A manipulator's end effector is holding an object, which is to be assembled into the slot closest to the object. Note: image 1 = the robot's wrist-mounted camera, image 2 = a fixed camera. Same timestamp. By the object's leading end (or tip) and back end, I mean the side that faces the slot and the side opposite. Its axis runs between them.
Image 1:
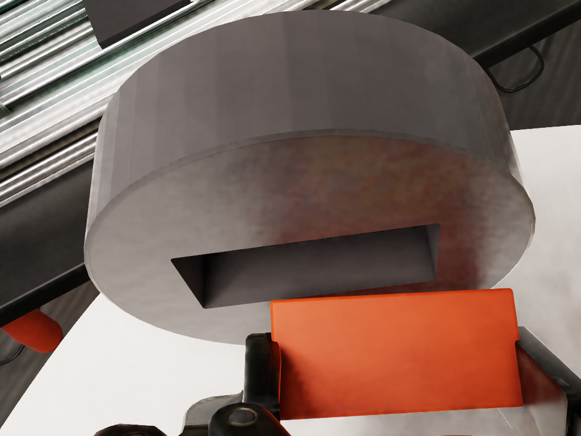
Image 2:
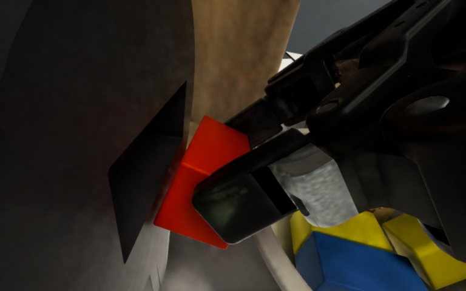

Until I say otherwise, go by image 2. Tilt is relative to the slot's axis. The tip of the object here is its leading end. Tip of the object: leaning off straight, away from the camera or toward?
Toward

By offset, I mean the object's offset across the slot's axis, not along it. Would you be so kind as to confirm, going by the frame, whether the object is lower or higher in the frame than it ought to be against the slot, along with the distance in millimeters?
Lower, 2.2 mm

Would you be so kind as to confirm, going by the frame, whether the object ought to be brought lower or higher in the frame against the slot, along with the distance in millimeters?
Higher, 2.2 mm

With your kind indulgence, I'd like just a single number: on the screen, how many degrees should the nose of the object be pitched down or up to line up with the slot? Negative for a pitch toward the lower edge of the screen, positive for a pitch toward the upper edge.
-14°

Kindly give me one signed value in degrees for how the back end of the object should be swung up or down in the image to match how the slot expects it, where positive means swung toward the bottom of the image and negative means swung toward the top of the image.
-14°

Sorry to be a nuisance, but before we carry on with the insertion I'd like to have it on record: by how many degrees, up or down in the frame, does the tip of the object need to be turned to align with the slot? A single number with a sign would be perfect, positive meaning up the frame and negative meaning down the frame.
-14°

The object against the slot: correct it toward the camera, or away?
toward the camera

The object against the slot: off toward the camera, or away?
away
